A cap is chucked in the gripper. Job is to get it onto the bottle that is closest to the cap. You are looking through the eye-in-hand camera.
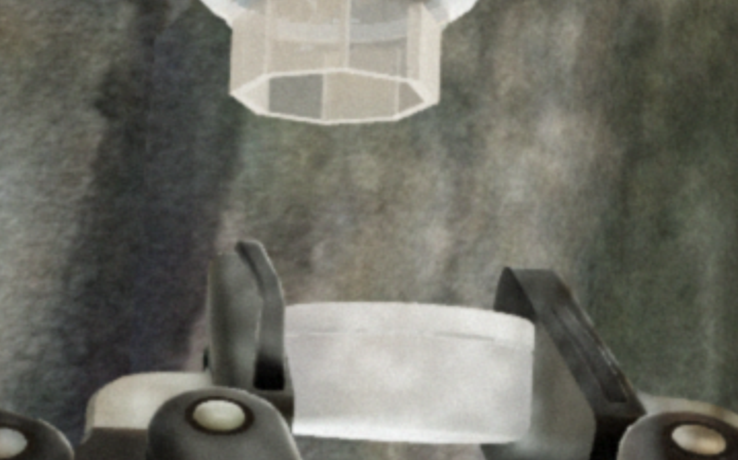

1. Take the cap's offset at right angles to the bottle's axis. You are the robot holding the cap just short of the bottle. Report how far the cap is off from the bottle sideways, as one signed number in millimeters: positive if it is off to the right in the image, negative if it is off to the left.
+7.5 mm
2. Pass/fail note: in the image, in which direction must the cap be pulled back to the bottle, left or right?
Left
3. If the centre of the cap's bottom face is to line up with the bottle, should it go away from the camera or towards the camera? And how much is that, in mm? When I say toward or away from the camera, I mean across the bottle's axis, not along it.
5.7 mm away
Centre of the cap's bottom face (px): (396, 320)
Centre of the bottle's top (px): (334, 98)
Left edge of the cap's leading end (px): (262, 315)
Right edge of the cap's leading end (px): (533, 326)
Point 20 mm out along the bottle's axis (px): (328, 274)
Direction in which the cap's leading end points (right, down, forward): [0.06, -0.99, 0.09]
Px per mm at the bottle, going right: 9.0
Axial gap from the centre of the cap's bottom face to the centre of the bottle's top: 25.7 mm
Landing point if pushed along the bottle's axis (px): (404, 84)
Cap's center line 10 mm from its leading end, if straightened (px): (393, 414)
